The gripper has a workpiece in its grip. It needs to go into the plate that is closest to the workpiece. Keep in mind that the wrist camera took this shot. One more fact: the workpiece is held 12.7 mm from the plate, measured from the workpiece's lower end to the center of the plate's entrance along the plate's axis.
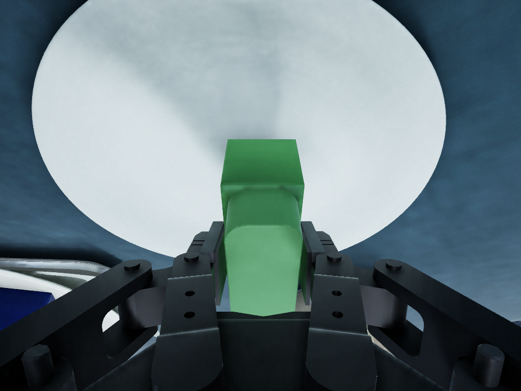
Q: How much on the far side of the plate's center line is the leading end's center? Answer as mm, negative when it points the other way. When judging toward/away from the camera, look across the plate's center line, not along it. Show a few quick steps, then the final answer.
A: Leading end at (261, 193), plate at (240, 179)
Gap along the axis ≈ 12.7 mm
Pushed straight in, it lands at (261, 175)
Its miss has a component of 4.3 px toward the camera
Scale that way ≈ 1.22 px/mm
Offset = 4.3 / 1.22 = 3.5 mm
So: -3.5
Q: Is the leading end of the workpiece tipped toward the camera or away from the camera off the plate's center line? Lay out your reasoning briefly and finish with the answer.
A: If it were straight, the workpiece would be seen about 51° from end-on
It's seen about 37° from end-on
Its tail end leans 51 - 37 = 14° toward the camera, so its leading end points away from the camera
So: Away
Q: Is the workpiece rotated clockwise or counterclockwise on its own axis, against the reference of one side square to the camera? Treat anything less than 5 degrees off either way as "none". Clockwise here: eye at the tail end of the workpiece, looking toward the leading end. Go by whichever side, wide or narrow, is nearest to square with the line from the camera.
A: none
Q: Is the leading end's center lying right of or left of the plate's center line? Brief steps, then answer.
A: Leading end at (261, 193), plate at (240, 179)
Gap along the axis ≈ 12.7 mm
Pushed straight in, it lands at (261, 175)
Its miss has a component of 20.8 px right
Scale that way ≈ 1.82 px/mm
Offset = 20.8 / 1.82 = 11.4 mm
So: Right
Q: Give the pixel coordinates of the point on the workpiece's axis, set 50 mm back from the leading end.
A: (262, 268)
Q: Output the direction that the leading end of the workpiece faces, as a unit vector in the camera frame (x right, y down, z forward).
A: [-0.01, -0.62, 0.78]
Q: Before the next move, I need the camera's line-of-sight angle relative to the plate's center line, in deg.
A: 48 degrees
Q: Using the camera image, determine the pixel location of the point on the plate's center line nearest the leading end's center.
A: (239, 197)
